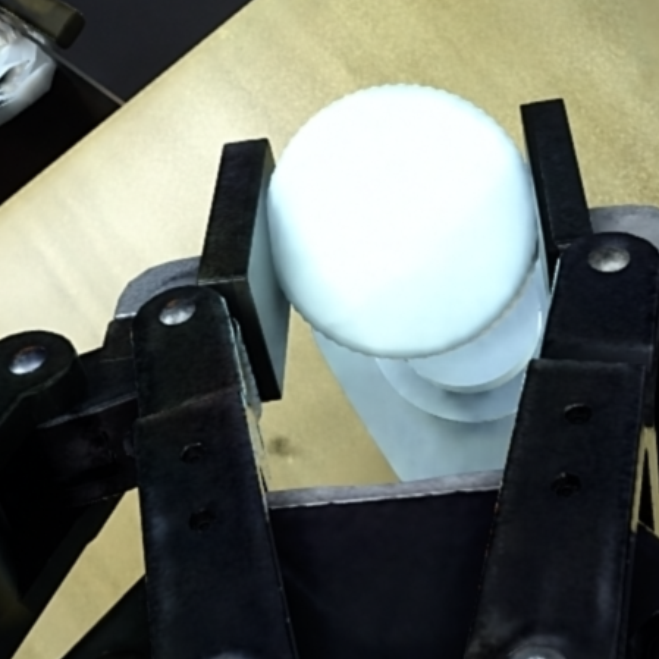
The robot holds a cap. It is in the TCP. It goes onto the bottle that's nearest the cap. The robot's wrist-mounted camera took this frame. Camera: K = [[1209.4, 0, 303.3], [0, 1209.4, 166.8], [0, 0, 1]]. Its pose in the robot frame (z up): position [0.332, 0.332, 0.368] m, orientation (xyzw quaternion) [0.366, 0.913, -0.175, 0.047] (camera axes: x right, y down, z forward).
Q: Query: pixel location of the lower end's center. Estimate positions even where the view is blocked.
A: [412, 227]
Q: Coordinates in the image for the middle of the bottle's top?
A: [461, 308]
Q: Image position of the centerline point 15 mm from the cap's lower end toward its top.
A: [401, 222]
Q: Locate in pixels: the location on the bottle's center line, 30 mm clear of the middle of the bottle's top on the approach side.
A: [444, 275]
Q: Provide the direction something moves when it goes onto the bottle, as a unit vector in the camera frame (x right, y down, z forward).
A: [0.21, 0.29, 0.93]
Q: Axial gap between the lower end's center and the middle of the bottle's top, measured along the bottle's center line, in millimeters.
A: Can't tell exactly when looking along the axis: roughly 22 to 45 mm. A look from the side would settle it.
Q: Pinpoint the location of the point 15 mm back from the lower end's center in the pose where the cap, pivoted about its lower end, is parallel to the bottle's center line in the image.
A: [399, 203]
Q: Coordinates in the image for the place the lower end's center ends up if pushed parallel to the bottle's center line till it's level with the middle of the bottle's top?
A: [435, 270]
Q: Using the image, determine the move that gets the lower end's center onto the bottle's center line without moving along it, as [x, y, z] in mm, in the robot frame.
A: [1.6, 8.5, 0.0]
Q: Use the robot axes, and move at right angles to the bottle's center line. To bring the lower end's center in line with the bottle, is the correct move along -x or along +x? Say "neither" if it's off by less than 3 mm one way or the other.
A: neither
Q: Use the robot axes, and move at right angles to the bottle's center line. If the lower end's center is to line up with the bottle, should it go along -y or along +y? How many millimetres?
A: 8.5 mm +y
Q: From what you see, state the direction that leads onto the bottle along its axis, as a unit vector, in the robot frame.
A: [0.00, 0.00, -1.00]
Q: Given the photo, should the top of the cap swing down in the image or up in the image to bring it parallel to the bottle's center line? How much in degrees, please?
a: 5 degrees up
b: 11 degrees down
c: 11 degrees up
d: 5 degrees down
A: c
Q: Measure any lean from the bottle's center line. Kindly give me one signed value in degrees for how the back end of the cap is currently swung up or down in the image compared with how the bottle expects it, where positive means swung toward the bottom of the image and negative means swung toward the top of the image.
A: +11°
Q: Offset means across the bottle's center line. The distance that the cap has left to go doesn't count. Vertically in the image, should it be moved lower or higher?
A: Lower
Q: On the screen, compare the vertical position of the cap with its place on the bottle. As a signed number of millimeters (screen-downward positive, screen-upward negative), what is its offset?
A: -7.4 mm
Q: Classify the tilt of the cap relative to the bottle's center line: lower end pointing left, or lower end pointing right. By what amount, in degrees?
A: 1 degree left
